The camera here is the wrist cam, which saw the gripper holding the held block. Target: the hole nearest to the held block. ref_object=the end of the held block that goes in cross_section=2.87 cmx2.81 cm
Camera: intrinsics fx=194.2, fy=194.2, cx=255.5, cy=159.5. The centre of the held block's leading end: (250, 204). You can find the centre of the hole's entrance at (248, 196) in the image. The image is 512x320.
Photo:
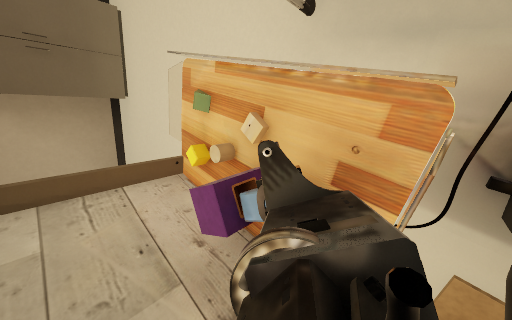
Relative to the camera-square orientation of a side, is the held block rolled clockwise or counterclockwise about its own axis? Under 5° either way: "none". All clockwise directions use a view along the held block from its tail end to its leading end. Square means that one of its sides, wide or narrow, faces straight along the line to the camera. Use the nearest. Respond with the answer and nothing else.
Counterclockwise
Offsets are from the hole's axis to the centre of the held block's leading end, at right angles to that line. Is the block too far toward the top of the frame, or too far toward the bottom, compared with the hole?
Too far toward the bottom
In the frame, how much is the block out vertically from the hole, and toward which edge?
8 mm, toward the bottom edge
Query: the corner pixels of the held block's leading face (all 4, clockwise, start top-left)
(238, 193), (257, 187), (262, 213), (244, 222)
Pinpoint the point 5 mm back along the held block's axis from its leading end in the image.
(254, 203)
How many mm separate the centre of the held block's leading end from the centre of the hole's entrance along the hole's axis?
1 mm
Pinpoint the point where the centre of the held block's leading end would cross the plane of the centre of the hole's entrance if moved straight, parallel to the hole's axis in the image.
(250, 204)
